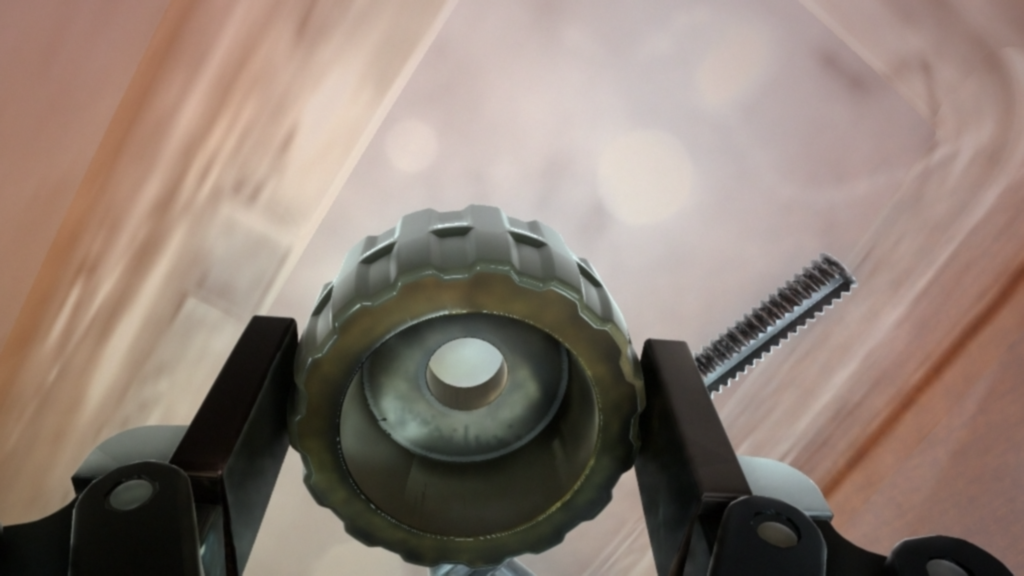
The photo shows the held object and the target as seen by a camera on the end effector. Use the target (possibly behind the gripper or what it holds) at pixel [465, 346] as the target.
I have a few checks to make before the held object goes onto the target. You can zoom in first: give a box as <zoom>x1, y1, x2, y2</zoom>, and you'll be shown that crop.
<zoom>220, 110, 660, 550</zoom>
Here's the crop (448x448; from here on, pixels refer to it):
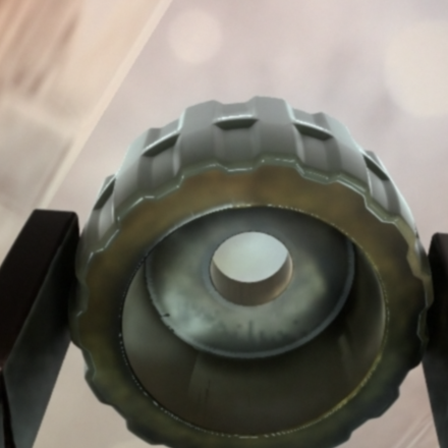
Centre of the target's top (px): (250, 240)
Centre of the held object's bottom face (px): (249, 246)
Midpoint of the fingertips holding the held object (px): (259, 253)
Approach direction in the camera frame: [-0.08, -0.40, 0.91]
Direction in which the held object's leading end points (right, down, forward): [-0.10, -0.35, 0.93]
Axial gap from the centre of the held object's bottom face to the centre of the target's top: 3 mm
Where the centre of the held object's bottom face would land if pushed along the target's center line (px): (249, 238)
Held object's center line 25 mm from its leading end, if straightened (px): (252, 319)

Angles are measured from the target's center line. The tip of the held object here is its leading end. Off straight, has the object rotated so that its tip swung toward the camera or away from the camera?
Away from the camera

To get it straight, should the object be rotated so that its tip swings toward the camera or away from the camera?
Toward the camera

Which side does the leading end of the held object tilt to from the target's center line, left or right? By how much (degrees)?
Left, 1.2°
